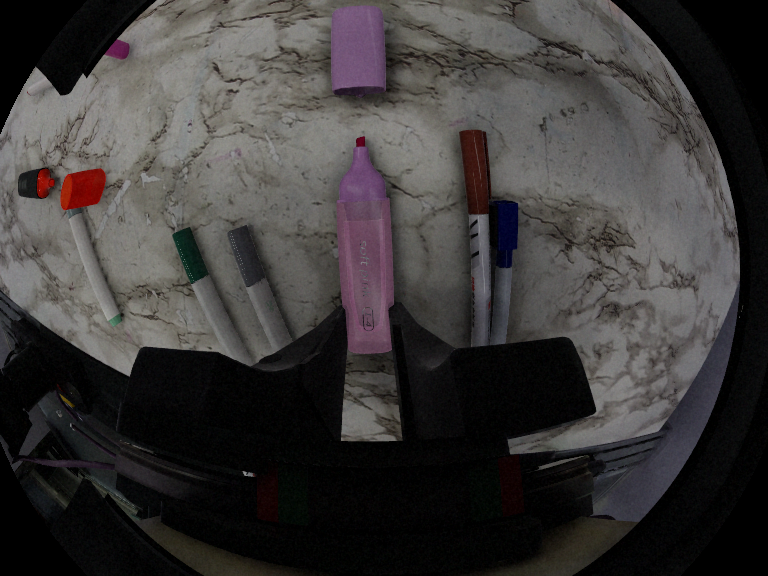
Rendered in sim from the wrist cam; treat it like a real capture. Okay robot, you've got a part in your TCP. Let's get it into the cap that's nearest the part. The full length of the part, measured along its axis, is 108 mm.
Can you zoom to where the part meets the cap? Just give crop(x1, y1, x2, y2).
crop(270, 60, 420, 210)
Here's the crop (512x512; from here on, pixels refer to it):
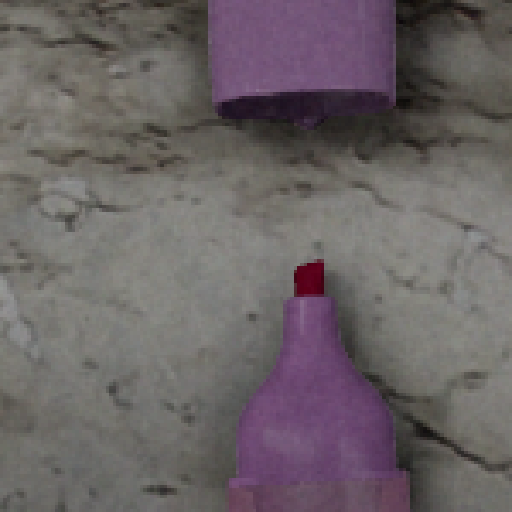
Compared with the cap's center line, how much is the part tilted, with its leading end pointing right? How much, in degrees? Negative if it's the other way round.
0
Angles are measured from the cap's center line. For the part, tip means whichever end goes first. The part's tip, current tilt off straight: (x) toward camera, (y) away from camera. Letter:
y
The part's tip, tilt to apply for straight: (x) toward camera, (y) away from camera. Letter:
x
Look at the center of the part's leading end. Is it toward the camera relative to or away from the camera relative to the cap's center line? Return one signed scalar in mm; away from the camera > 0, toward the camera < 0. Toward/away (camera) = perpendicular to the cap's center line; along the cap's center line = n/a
6.3
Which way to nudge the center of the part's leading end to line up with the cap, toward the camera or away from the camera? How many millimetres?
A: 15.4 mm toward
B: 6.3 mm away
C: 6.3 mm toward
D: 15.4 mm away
C
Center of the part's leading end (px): (308, 260)
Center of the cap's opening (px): (304, 105)
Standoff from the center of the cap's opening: 21.1 mm
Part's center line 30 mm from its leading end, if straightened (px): (317, 470)
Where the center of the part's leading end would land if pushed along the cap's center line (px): (303, 116)
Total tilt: 7 degrees
